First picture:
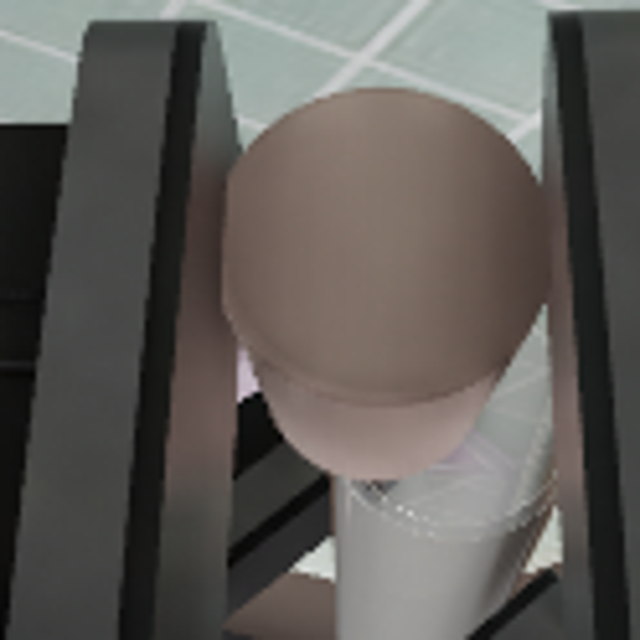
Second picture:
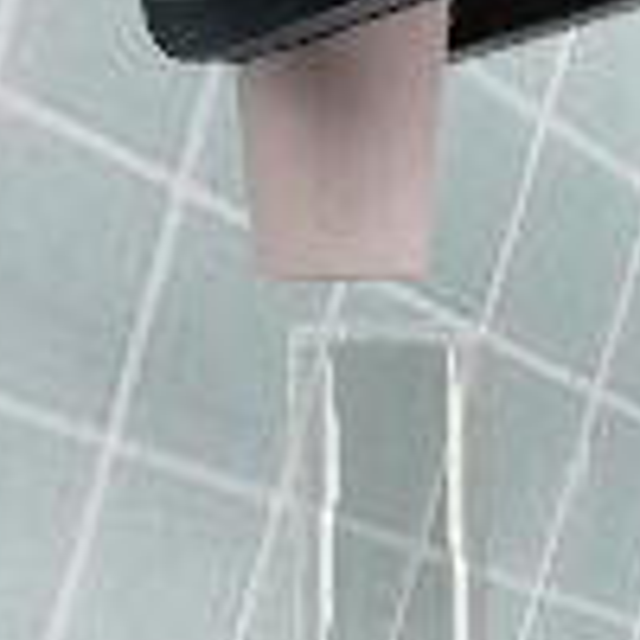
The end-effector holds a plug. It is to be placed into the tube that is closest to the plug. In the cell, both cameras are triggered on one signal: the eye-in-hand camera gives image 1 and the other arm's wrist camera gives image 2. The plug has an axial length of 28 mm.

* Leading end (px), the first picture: (374, 377)
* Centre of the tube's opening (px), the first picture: (457, 407)
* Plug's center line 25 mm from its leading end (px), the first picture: (382, 253)
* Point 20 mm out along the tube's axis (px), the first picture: (474, 320)
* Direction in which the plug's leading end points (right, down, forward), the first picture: [-0.05, 0.47, 0.88]
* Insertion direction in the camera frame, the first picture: [-0.04, 0.47, 0.88]
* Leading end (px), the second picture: (340, 278)
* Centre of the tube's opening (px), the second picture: (391, 327)
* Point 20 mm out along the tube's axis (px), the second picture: (392, 97)
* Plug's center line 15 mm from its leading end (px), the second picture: (339, 98)
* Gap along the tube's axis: 0.0045 m
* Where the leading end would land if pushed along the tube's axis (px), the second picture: (340, 329)
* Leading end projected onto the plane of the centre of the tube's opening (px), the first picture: (373, 395)

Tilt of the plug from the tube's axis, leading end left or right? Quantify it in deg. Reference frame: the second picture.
0°

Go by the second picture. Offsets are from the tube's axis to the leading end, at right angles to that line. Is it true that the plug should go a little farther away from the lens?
Yes

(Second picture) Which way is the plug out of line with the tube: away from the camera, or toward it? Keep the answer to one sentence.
It is out of line toward the camera.

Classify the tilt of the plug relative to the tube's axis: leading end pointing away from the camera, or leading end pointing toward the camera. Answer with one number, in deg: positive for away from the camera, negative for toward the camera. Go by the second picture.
0
